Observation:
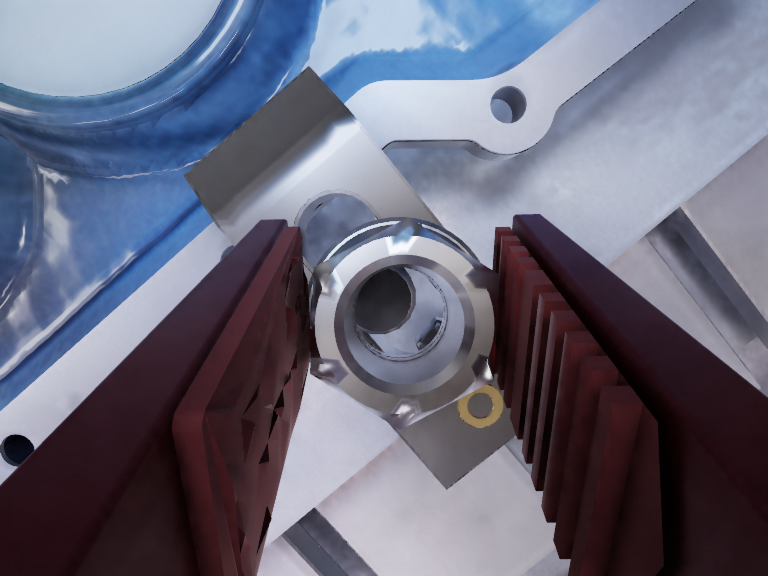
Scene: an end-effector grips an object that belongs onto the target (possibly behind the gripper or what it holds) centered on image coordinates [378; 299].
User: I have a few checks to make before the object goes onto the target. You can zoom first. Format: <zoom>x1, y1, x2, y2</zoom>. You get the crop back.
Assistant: <zoom>310, 160, 570, 420</zoom>
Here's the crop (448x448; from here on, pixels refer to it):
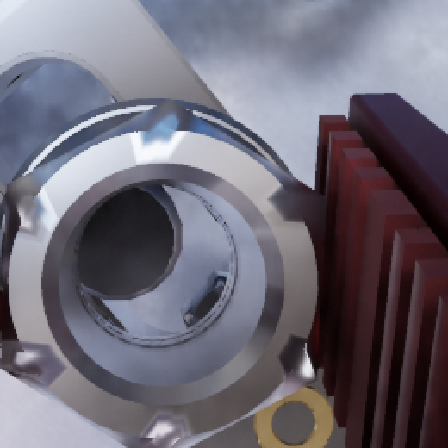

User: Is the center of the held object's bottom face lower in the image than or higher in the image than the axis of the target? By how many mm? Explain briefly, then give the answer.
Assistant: Leading end at (153, 261), target at (117, 240)
Gap along the axis ≈ 9.2 mm
Pushed straight on, it lands at (148, 247)
Its miss has a component of 6.6 px down in the image
Scale that way ≈ 8.98 px/mm
Offset = 6.6 / 8.98 = 0.7 mm
Answer: 0.7 mm lower

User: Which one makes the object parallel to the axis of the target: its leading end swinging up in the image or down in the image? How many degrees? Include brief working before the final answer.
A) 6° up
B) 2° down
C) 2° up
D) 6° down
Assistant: Leading end at (153, 261)
20 mm back along its center line: (160, 278)
If it were straight, that would be at (166, 304)
The difference has a component of 25.4 px up in the image
At about 12.68 px/mm, that's 25.4 / 12.68 = 2.0 mm
Its back end leans asin(2.0 / 20) = 6° that way, so its leading end points down in the image
Answer: A

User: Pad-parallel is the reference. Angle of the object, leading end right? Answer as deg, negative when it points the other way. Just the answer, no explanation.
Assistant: 0

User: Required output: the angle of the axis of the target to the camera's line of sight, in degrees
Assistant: 8

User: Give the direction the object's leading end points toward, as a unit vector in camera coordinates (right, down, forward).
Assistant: [0.00, -0.02, 1.00]
